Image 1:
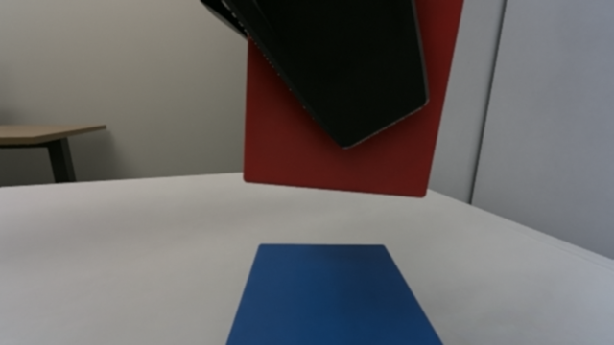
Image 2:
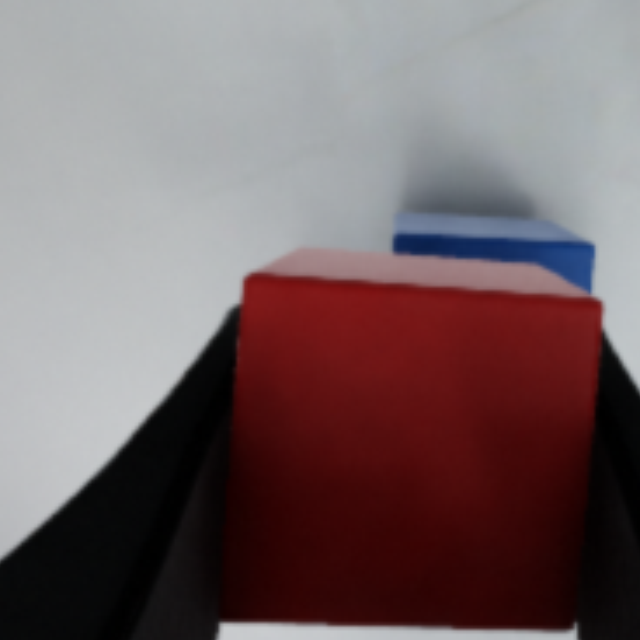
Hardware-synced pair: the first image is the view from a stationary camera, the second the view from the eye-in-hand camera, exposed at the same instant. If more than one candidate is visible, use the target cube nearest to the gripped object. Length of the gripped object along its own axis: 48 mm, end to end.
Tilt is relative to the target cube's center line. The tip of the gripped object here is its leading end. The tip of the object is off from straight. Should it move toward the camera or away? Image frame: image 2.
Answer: toward
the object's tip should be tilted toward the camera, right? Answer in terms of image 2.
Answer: yes
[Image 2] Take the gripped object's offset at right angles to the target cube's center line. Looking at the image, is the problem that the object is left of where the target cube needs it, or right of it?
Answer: It's left of it.
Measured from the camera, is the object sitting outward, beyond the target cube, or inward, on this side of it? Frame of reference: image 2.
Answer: Inward
